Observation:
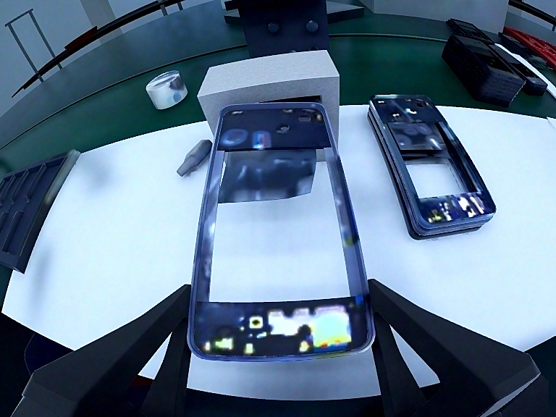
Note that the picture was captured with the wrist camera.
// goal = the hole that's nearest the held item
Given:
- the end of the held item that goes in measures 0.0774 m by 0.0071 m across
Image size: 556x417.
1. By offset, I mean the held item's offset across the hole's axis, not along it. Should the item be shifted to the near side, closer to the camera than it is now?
No
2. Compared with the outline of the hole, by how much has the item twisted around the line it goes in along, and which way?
Clockwise, 8°.
